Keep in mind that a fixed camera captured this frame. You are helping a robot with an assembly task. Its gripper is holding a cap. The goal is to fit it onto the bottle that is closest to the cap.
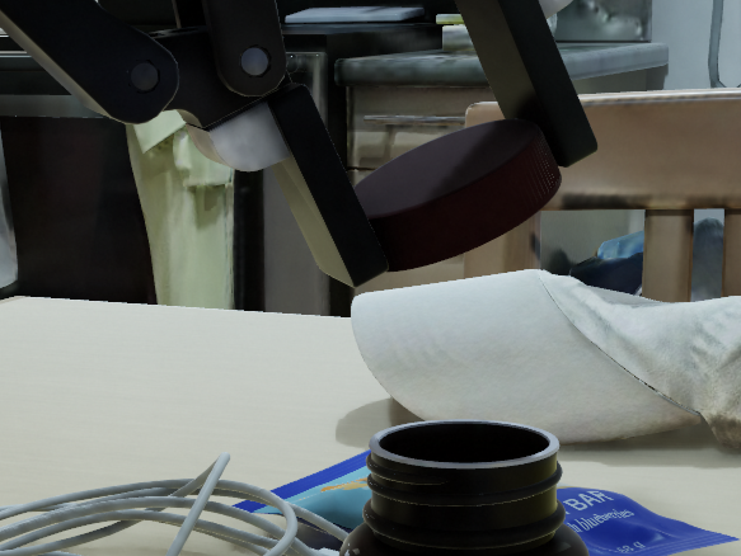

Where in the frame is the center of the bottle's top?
(463, 441)
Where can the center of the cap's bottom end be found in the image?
(458, 217)
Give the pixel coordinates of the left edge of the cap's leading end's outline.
(357, 257)
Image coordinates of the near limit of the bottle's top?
(464, 465)
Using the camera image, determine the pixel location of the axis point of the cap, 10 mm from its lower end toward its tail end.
(438, 170)
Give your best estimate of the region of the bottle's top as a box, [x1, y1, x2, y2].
[368, 419, 559, 465]
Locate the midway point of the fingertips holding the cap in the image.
(460, 218)
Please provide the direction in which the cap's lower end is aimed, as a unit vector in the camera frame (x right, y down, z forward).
[0.40, 0.85, 0.34]
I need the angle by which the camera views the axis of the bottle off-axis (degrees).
76.0
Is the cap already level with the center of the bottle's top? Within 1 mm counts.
No
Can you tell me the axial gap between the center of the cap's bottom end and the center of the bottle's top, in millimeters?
39.9
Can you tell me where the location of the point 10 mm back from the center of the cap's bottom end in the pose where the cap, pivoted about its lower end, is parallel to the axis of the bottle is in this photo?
(458, 164)
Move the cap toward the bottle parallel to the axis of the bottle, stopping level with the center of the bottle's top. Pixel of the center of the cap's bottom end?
(458, 425)
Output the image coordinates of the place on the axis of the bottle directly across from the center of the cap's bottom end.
(464, 226)
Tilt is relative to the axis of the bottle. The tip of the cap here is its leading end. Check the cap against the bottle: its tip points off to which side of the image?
Right
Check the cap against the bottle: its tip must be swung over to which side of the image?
Left
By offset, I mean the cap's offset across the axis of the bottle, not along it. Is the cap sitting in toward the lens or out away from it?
out
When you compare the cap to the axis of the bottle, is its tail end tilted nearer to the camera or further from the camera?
Nearer
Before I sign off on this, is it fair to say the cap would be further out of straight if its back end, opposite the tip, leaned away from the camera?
No
